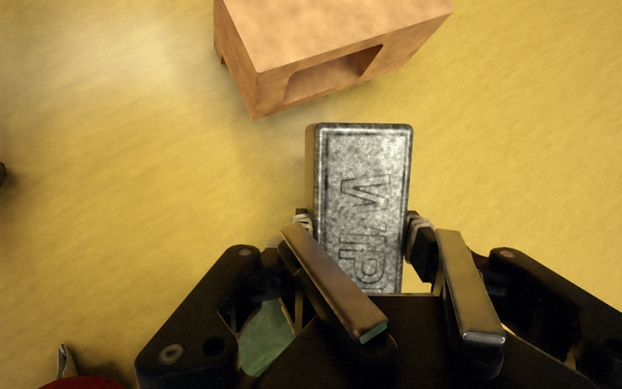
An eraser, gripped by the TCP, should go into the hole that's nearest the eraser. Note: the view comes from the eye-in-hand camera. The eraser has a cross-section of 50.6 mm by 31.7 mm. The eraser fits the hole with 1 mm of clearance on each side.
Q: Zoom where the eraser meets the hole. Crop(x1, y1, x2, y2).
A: crop(270, 60, 590, 380)
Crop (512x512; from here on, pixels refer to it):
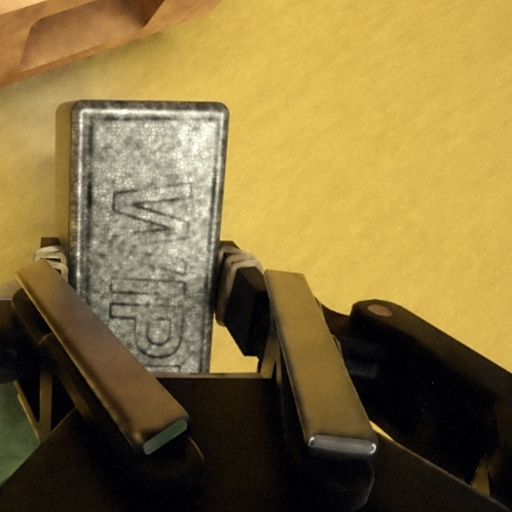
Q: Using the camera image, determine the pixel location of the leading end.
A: (138, 101)
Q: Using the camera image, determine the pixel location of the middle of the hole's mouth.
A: (96, 25)
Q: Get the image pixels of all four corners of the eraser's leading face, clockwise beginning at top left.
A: (57, 101), (75, 98), (230, 100), (187, 103)
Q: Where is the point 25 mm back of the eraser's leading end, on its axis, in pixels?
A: (135, 178)
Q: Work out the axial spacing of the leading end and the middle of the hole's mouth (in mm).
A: 28
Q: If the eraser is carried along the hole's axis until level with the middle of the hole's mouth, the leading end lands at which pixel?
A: (101, 23)
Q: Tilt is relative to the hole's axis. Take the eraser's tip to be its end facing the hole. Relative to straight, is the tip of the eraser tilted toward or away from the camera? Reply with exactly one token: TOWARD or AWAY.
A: TOWARD
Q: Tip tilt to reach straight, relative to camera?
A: 9° away from the camera.
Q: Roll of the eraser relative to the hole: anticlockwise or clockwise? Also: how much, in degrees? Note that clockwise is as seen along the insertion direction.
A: 6° anticlockwise
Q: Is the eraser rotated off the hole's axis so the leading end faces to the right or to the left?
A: right
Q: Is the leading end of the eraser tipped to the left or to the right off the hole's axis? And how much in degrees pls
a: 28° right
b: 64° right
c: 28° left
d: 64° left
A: a
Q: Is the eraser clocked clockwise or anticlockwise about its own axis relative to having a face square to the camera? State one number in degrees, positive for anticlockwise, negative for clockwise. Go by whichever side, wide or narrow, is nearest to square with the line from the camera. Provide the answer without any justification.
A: -20
